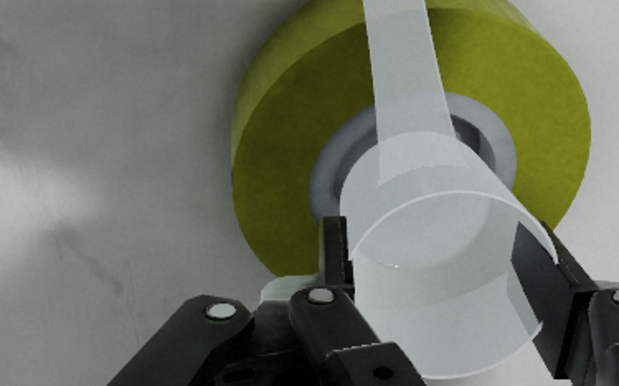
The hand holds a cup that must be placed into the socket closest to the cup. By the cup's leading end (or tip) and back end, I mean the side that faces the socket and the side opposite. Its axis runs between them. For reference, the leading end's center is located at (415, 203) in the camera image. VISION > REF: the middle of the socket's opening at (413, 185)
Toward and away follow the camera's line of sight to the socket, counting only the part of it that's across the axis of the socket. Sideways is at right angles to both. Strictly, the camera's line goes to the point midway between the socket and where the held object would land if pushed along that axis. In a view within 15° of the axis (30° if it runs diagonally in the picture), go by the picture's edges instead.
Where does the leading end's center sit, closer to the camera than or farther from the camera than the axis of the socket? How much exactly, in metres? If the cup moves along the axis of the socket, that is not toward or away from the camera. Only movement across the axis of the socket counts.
0.000 m

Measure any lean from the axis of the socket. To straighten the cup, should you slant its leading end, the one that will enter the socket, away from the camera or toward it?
toward

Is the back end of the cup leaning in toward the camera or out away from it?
toward
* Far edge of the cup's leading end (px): (439, 265)
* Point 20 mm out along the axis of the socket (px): (429, 228)
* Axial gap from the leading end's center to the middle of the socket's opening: 0.008 m
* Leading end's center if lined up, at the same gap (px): (419, 202)
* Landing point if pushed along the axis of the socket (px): (409, 187)
